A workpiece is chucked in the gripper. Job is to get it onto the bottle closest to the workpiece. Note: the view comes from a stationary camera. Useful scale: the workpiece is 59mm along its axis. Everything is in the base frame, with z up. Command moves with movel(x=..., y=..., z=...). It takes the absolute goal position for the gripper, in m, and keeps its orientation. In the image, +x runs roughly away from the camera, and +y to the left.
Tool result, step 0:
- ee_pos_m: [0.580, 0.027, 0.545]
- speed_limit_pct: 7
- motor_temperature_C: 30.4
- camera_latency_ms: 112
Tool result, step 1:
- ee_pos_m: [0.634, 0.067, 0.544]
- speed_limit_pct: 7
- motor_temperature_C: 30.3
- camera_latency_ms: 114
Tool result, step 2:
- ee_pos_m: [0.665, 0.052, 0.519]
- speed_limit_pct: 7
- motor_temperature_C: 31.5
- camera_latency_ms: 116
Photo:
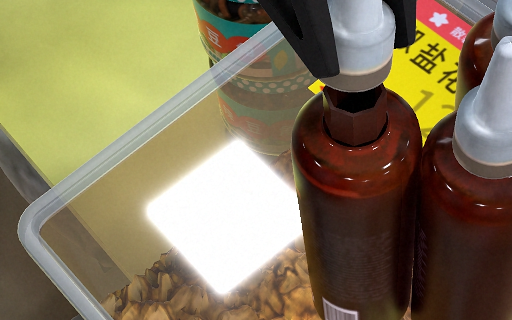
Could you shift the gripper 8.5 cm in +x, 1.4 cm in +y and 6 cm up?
movel(x=0.750, y=0.066, z=0.579)
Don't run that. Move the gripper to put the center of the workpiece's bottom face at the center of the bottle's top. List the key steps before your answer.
Now at [0.665, 0.052, 0.519]
Move by [-0.003, -0.001, -0.011]
x: 0.665 - 0.003 = 0.662
y: 0.052 - 0.001 = 0.051
z: 0.519 - 0.011 = 0.508
=> movel(x=0.662, y=0.051, z=0.508)
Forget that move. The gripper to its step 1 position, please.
movel(x=0.634, y=0.067, z=0.544)
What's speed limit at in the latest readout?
7%
